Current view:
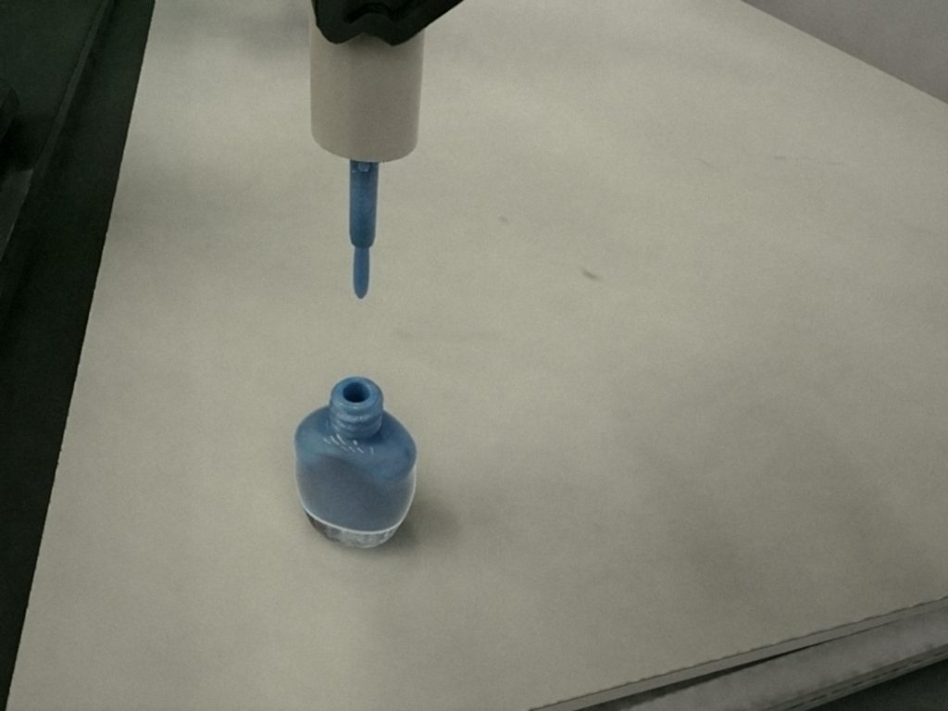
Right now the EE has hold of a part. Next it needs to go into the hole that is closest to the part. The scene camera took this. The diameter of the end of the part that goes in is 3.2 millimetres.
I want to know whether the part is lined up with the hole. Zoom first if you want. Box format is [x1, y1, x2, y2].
[170, 150, 520, 500]
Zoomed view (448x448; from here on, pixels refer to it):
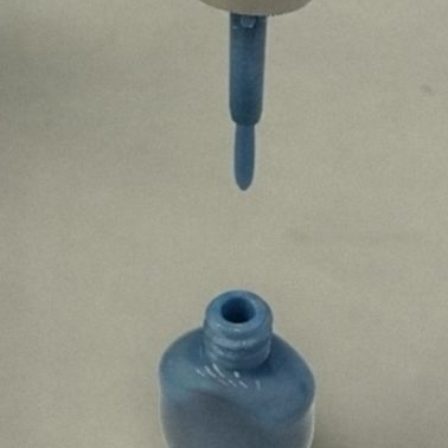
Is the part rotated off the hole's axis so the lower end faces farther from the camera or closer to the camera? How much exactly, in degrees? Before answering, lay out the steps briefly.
If it were straight, the part would be seen about 52° from end-on
It's seen about 48° from end-on
Its rear end leans 52 - 48 = 4° closer to the camera, so its lower end points farther from the camera
=> 4° farther
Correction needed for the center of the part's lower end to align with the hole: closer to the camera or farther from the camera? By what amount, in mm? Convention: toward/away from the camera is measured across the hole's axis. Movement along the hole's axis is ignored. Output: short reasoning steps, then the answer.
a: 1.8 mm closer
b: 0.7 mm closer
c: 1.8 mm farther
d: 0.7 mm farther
Lower end at (243,187), hole at (238,309)
Gap along the axis ≈ 29.7 mm
Pushed straight in, it lands at (241,317)
Its miss has a component of 7.3 px closer to the camera
Scale that way ≈ 4.05 px/mm
Offset = 7.3 / 4.05 = 1.8 mm
=> c
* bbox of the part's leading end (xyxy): [234, 182, 252, 193]
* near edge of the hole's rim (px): (238,322)
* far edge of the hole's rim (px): (238,297)
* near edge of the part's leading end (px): (243,194)
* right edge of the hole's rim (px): (255,309)
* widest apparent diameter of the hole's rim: 34 px
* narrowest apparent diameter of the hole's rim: 25 px
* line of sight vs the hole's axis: 43°
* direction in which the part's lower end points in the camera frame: [-0.15, 0.68, 0.72]
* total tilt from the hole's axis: 4°
